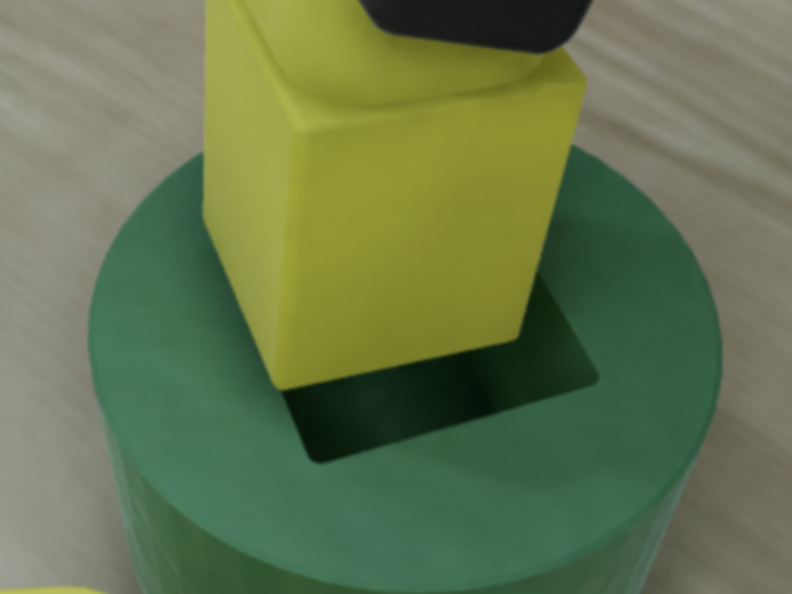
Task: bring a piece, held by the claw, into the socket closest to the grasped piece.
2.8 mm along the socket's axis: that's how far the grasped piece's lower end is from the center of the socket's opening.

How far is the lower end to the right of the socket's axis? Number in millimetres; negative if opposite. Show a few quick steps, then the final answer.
Lower end at [356, 275], socket at [403, 309]
Gap along the axis ≈ 2.8 mm
Pushed straight in, it lands at [355, 290]
Its miss has a component of 49.5 px to the left
Scale that way ≈ 8.0 px/mm
Offset = 49.5 / 8.0 = 6.2 mm
Answer: -6.2

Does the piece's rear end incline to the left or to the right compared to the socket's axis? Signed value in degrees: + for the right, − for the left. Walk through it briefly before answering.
Lower end at [356, 275]
30 mm back along its center line: [383, 76]
If it were straight, that would be at [364, 87]
The difference has a component of 17.7 px to the right
At about 9.38 px/mm, that's 17.7 / 9.38 = 1.9 mm
Its rear end leans asin(1.9 / 30) = 4° that way, so its lower end points to the left
Answer: +4

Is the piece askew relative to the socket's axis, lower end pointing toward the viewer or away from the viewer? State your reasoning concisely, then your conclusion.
If it were straight, the piece would be seen about 42° from end-on
It's seen about 46° from end-on
Its rear end leans 46 - 42 = 4° away from the viewer, so its lower end points toward the viewer
Answer: Toward

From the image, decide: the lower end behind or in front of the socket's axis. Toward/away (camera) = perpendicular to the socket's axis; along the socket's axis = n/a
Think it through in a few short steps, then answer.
Lower end at [356, 275], socket at [403, 309]
Gap along the axis ≈ 2.8 mm
Pushed straight in, it lands at [355, 290]
Its miss has a component of 15.6 px away from the viewer
Scale that way ≈ 6.08 px/mm
Offset = 15.6 / 6.08 = 2.6 mm
Answer: Behind

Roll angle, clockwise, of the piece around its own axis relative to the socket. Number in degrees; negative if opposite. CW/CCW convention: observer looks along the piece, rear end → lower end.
0

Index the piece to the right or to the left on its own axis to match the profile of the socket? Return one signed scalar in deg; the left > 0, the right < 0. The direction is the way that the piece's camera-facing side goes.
0
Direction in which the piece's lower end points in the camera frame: [-0.07, 0.65, 0.76]
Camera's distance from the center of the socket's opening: 16.7 cm
